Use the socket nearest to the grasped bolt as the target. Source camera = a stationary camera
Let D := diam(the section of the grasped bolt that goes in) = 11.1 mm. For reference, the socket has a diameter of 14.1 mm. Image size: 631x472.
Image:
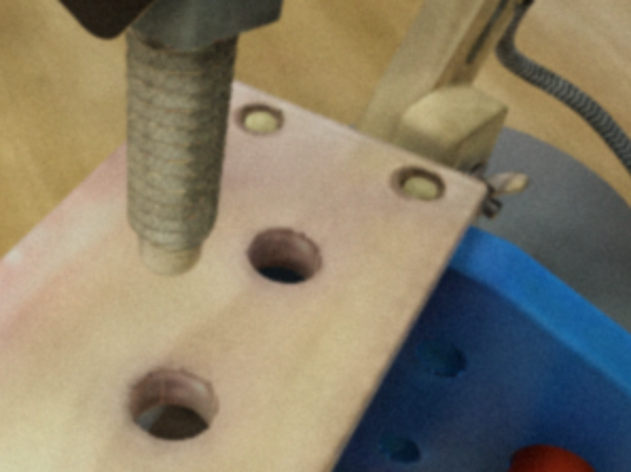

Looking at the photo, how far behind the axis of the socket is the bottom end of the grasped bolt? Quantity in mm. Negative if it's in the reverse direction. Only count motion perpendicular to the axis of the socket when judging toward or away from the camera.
0

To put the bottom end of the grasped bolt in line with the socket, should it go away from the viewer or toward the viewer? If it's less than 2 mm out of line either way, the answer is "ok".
ok

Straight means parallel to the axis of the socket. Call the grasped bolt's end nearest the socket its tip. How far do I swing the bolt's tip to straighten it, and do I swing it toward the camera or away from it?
6°, toward the camera

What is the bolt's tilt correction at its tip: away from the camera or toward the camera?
The tip needs 6° toward the camera.

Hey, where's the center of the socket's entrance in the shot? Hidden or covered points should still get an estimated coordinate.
(173, 402)

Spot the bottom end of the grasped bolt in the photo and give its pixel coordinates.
(170, 253)

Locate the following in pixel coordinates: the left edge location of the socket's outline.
(130, 400)

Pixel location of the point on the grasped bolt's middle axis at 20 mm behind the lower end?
(176, 145)

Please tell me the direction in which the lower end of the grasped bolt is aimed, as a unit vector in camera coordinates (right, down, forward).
[-0.09, 0.53, 0.84]

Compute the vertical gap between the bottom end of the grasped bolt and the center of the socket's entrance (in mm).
34

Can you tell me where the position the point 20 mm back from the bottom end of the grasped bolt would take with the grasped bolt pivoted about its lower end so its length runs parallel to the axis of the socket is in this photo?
(177, 133)

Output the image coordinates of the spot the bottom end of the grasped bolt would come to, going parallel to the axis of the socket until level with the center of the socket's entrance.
(161, 400)
